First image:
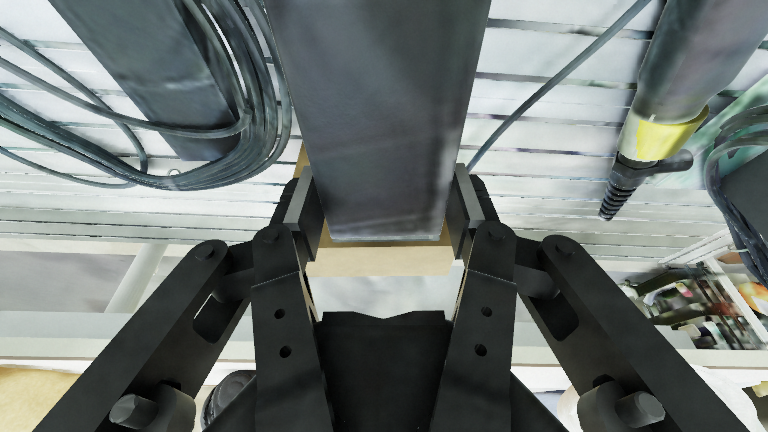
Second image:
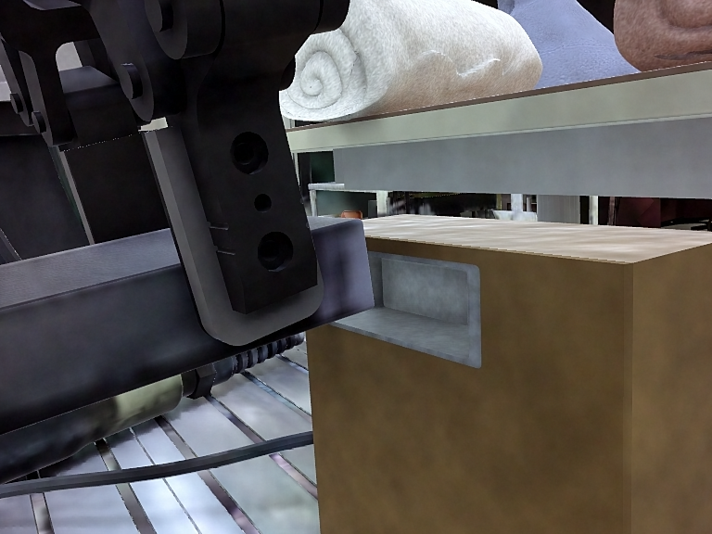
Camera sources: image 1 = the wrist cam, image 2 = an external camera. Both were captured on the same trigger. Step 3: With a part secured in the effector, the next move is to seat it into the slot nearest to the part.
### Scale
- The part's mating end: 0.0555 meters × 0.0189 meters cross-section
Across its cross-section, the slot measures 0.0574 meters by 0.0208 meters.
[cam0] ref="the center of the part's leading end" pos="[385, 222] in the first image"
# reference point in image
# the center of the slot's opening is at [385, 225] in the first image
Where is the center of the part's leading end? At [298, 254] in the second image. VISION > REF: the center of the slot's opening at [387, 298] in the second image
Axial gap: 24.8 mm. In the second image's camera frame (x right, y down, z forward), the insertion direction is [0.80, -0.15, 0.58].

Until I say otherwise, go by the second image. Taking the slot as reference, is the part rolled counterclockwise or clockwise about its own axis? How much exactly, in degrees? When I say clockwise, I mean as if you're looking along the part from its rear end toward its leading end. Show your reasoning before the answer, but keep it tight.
Across its leading end, its midline runs from [291, 214] to [305, 293]
Matched to the slot, that would run from [292, 214] to [305, 293]
So it's rolled about 1° counterclockwise
So: counterclockwise, 1°
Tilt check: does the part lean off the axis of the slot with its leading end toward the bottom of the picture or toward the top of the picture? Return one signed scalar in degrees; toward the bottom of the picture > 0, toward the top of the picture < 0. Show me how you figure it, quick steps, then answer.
Leading end at [298, 254]
50 mm back along its center line: [80, 315]
If it were straight, that would be at [75, 290]
The difference has a component of 26.0 px toward the bottom of the picture
At about 5.23 px/mm, that's 26.0 / 5.23 = 5.0 mm
Its rear end leans asin(5.0 / 50) = 6° that way, so its leading end points toward the top of the picture
So: -6
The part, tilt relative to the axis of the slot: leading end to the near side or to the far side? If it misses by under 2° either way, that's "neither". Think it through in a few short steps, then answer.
If it were straight, the part would be seen about 59° from end-on
It's seen about 60° from end-on
Its rear end leans 60 - 59 = 1° to the far side, so its leading end points to the near side
So: neither
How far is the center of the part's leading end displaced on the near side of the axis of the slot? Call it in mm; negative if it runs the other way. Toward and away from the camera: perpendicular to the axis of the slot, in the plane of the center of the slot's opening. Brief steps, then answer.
The second image: leading end at [298, 254], slot at [387, 298]
The first image: leading end at [385, 222], slot at [385, 225]
Let g be the gap along the axis, d the offset away from the second image's camera, and s the offset downward in the second image
s ≈ -14.6 mm
In the second image it looks 17.9 mm out along the axis: 0.79 g + 0.61 d + 0.03 s = 17.9
In the first image it looks -0.1 mm across the axis (right is positive): 0.99 d - 0.14 s = -0.1
Solving: g = 24.9 mm, d = -2.2 mm
So: 2.2
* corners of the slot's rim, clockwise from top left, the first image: [341, 212], [430, 210], [433, 238], [338, 240]
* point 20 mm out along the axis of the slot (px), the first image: [384, 205]
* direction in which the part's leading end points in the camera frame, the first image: [0.06, 0.65, 0.76]
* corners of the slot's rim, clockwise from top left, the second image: [322, 249], [467, 269], [470, 360], [327, 319]
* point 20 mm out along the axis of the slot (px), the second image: [322, 312]
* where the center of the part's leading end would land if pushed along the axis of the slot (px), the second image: [381, 241]
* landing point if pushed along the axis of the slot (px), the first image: [387, 246]
